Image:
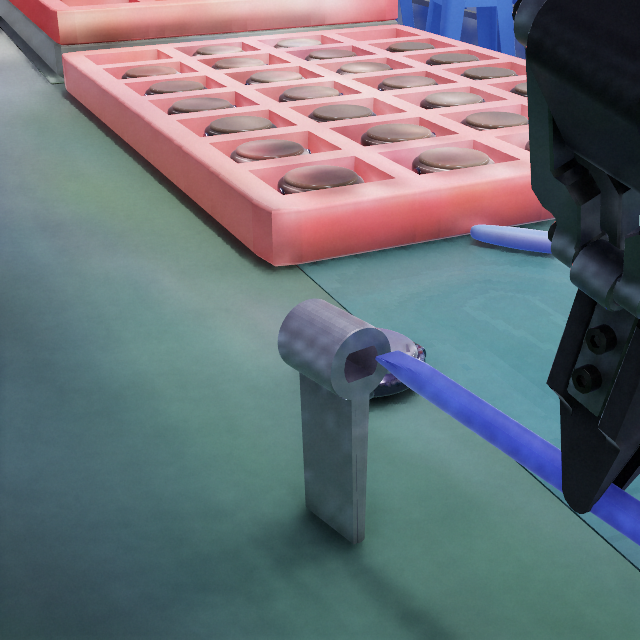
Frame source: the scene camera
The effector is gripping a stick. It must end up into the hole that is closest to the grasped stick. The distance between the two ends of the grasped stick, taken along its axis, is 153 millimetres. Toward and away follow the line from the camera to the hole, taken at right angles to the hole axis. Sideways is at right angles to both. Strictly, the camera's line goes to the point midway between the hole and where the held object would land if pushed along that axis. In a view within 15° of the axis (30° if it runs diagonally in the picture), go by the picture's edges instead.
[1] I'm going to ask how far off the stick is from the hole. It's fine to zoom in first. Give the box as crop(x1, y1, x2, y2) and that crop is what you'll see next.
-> crop(300, 280, 430, 410)
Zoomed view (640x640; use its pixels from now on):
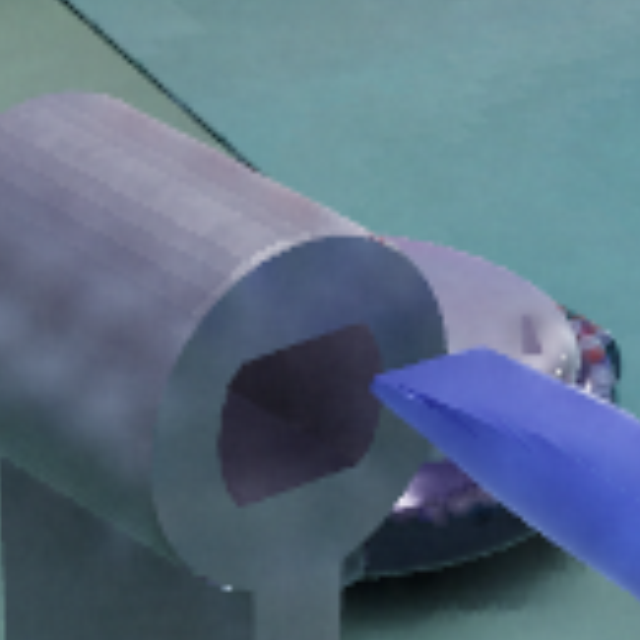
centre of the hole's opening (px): [301, 414]
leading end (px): [424, 366]
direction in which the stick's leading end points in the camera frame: [-0.56, -0.38, 0.73]
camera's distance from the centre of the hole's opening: 29.8 cm
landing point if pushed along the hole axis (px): [398, 352]
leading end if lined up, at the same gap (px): [327, 428]
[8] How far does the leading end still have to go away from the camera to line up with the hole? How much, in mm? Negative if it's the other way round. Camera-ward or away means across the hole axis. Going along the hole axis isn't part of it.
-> -4.5
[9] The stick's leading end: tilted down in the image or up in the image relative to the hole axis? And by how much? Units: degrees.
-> up, 3.7°
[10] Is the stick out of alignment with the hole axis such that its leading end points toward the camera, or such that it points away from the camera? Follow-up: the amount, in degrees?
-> away, 0.1°
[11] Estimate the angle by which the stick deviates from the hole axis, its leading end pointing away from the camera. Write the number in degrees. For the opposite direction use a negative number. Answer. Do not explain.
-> +0.1
